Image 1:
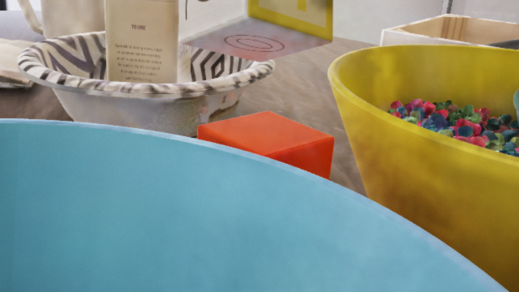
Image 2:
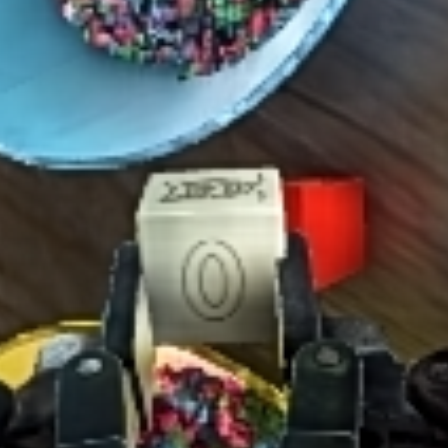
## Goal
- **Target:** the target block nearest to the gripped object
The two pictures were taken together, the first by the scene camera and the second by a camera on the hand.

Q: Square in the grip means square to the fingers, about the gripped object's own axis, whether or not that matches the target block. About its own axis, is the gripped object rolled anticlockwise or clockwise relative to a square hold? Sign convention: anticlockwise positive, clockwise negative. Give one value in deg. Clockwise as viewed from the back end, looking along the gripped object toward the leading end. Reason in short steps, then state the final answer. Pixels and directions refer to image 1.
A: Across its leading end, its midline runs from (208, 31) to (294, 54)
Square in the fingers, that would run from (209, 31) to (294, 54)
So it's rolled about 1° clockwise
So: -1
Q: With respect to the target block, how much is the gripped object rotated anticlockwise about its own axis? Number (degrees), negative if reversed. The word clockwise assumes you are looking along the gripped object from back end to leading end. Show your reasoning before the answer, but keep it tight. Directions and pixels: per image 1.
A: Across its leading end, its midline runs from (208, 31) to (294, 54)
Matched to the target block, that would run from (210, 31) to (293, 54)
So it's rolled about 3° clockwise
So: -3
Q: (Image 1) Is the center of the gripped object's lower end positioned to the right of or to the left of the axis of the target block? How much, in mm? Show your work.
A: Leading end at (254, 43), target block at (266, 130)
Gap along the axis ≈ 25.1 mm
Pushed straight on, it lands at (248, 132)
Its miss has a component of 17.3 px to the left
Scale that way ≈ 3.5 px/mm
Offset = 17.3 / 3.5 = 4.9 mm
So: Left, 4.9 mm
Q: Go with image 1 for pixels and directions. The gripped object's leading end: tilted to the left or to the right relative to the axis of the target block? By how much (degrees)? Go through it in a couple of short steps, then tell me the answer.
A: Leading end at (254, 43)
10 mm back along its center line: (255, 7)
If it were straight, that would be at (257, 5)
The difference has a component of 2.2 px to the left
At about 3.81 px/mm, that's 2.2 / 3.81 = 0.6 mm
Its back end leans asin(0.6 / 10) = 3° that way, so its leading end points to the right
So: Right, 3°
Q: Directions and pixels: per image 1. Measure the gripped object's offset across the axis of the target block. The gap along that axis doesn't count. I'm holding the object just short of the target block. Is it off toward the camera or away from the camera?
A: It's off toward the camera.
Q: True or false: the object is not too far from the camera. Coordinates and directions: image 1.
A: True
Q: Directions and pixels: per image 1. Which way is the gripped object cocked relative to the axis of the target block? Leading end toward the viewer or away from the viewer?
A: Toward
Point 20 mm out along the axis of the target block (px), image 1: (271, 61)
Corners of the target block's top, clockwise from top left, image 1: (195, 124), (268, 109), (337, 136), (263, 158)
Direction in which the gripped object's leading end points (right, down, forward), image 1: [-0.02, 1.00, -0.09]
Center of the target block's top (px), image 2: (252, 241)
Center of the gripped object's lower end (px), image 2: (217, 230)
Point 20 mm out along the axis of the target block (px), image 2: (221, 250)
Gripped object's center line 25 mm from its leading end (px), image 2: (214, 272)
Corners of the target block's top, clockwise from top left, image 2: (201, 188), (302, 185), (306, 297), (205, 294)
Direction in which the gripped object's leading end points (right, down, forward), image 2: [-0.03, -0.39, 0.92]
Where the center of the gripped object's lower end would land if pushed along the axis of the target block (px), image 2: (257, 221)
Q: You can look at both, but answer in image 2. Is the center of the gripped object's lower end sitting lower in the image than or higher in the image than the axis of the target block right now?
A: Higher
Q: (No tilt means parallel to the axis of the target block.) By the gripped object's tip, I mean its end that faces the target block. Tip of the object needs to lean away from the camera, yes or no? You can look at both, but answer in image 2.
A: No
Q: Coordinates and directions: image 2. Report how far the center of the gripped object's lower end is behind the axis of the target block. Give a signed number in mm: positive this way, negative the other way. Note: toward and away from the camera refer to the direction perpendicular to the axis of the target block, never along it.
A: -2.7
